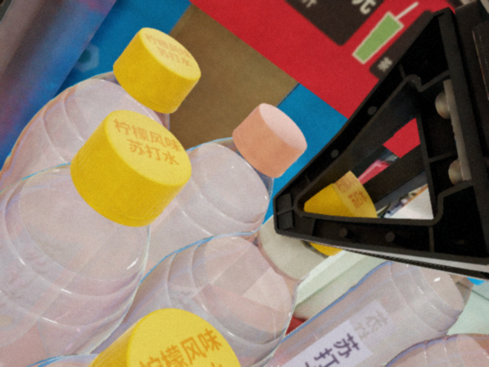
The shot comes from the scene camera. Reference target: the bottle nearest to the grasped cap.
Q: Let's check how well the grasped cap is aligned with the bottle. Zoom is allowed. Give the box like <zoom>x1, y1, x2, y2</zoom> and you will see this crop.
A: <zoom>250, 150, 380, 280</zoom>
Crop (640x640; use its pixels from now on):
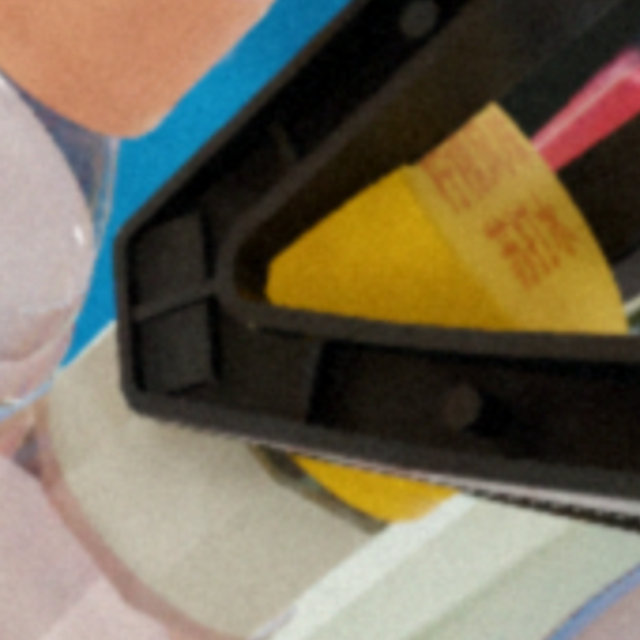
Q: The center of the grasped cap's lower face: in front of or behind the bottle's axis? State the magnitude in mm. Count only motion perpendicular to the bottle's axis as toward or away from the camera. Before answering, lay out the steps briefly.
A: Leading end at (306, 339), bottle at (295, 391)
Gap along the axis ≈ 2.3 mm
Pushed straight on, it lands at (285, 358)
Its miss has a component of 14.5 px away from the viewer
Scale that way ≈ 5.57 px/mm
Offset = 14.5 / 5.57 = 2.6 mm
So: Behind, 2.6 mm
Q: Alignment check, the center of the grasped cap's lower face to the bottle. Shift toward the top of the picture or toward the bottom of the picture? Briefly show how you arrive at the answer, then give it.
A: Leading end at (306, 339), bottle at (295, 391)
Gap along the axis ≈ 2.3 mm
Pushed straight on, it lands at (285, 358)
Its miss has a component of 31.7 px toward the top of the picture
Scale that way ≈ 13.45 px/mm
Offset = 31.7 / 13.45 = 2.4 mm
So: Down
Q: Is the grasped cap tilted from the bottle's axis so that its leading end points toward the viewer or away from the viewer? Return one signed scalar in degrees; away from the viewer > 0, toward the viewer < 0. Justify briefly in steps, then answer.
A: If it were straight, the grasped cap would be seen about 66° from end-on
It's seen about 67° from end-on
Its back end leans 67 - 66 = 1° away from the viewer, so its leading end points toward the viewer
So: -1
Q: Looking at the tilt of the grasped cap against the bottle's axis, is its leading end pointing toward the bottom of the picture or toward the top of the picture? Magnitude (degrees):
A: Up, 6 degrees
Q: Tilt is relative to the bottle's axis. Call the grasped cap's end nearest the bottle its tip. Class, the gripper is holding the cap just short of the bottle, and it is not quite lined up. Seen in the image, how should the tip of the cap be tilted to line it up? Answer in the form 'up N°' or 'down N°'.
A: down 6°
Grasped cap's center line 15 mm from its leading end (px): (464, 231)
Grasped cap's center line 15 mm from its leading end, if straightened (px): (449, 215)
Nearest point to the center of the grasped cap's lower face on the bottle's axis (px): (316, 373)
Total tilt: 6 degrees
